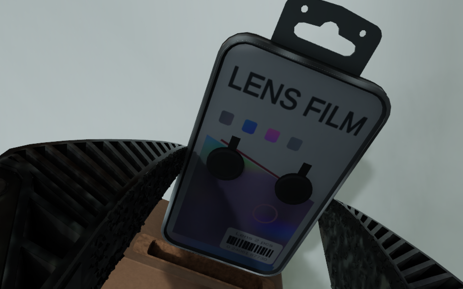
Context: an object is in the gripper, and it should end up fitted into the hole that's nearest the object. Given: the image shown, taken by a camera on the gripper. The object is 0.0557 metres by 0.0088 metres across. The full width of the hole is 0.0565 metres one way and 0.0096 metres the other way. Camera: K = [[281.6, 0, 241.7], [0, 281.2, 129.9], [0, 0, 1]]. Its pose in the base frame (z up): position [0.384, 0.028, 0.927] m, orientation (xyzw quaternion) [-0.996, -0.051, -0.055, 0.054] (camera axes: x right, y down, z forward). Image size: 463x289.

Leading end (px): [218, 254]
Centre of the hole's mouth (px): [206, 266]
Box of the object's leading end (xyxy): [167, 231, 267, 277]
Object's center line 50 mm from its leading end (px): [261, 169]
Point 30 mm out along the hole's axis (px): [230, 216]
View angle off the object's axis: 40 degrees
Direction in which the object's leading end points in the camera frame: [-0.35, 0.82, 0.45]
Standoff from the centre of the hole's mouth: 11 mm
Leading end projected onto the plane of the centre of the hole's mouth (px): [209, 272]
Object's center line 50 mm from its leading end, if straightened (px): [263, 159]
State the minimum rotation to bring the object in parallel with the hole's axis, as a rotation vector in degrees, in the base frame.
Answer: [-8, 3, -1]
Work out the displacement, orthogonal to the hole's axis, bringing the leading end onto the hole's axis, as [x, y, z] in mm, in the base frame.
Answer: [-1.4, 1.6, -2.4]
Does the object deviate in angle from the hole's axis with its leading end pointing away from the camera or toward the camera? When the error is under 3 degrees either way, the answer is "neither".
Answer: Away
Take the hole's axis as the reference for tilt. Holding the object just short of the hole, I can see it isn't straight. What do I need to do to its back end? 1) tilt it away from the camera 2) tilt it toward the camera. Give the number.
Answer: 1
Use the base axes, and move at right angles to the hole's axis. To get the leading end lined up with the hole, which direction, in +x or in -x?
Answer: -x
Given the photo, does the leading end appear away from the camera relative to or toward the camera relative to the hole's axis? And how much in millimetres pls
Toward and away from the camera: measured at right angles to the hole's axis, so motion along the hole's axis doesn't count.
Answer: Toward, 2 mm
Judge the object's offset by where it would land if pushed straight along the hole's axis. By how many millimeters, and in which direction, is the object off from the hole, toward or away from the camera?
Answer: 2 mm toward the camera
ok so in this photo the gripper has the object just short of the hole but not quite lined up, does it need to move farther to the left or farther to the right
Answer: farther to the left
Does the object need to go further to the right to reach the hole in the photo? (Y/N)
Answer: N
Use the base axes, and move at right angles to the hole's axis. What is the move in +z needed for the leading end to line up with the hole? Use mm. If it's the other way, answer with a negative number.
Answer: -2
